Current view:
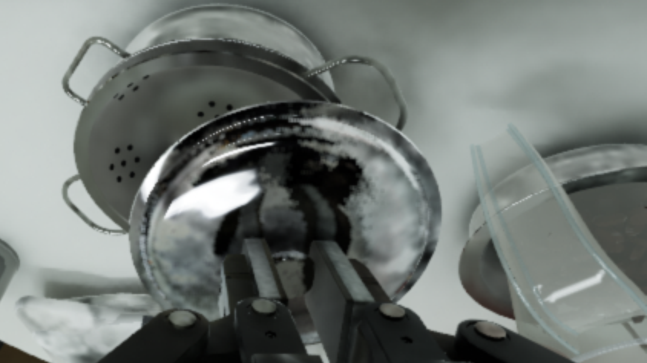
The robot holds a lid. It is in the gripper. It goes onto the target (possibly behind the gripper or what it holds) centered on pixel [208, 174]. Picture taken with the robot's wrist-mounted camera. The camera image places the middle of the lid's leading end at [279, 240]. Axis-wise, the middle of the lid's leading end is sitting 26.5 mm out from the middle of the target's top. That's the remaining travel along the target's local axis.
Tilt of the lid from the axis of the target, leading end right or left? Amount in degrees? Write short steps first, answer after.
Leading end at [279, 240]
10 mm back along its center line: [284, 260]
If it were straight, that would be at [279, 265]
The difference has a component of 4.4 px right
At about 3.35 px/mm, that's 4.4 / 3.35 = 1.3 mm
Its back end leans asin(1.3 / 10) = 7° that way, so its leading end points left
Final answer: 7 degrees left
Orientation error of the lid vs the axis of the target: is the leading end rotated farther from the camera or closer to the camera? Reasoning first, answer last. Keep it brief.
Leading end at [279, 240]
10 mm back along its center line: [284, 260]
If it were straight, that would be at [279, 265]
The difference has a component of 4.5 px closer to the camera
At about 2.01 px/mm, that's 4.5 / 2.01 = 2.2 mm
Its back end leans asin(2.2 / 10) = 13° that way, so its leading end points farther from the camera
Final answer: Farther
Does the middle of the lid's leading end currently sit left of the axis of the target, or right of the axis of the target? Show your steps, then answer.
Leading end at [279, 240], target at [208, 174]
Gap along the axis ≈ 26.5 mm
Pushed straight on, it lands at [281, 182]
Its miss has a component of 73.2 px right
Scale that way ≈ 2.84 px/mm
Offset = 73.2 / 2.84 = 25.8 mm
Final answer: Right
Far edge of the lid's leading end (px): [268, 344]
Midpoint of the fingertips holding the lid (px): [283, 269]
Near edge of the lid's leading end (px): [294, 98]
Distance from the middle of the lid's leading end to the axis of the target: 25.8 mm
